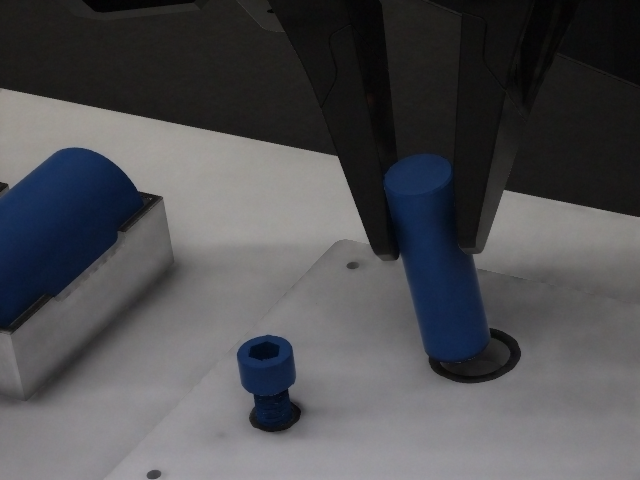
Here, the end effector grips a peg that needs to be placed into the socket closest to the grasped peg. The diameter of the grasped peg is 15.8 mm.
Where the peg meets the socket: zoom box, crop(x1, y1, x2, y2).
crop(270, 60, 590, 380)
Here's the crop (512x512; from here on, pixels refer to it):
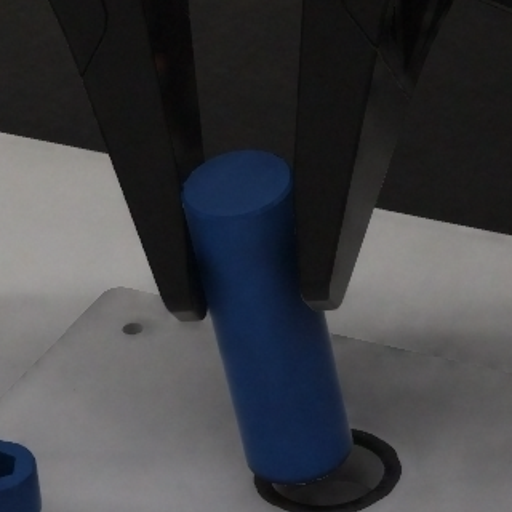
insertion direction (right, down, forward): [0.11, 0.84, 0.53]
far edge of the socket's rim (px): (323, 437)
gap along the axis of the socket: 5 mm

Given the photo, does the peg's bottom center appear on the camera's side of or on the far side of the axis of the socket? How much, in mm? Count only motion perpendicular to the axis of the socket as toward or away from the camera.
1 mm to the camera's side

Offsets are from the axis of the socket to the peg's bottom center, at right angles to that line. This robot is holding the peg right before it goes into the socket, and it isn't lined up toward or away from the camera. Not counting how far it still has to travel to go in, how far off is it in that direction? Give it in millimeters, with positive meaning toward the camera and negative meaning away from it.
+1 mm
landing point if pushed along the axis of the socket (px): (302, 477)

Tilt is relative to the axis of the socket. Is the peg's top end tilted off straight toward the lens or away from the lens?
Toward the lens, 5 degrees.
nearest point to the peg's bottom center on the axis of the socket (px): (324, 444)
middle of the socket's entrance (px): (326, 471)
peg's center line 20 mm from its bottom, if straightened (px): (288, 337)
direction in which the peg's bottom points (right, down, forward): [0.21, 0.77, 0.60]
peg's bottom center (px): (299, 450)

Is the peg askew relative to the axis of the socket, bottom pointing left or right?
right
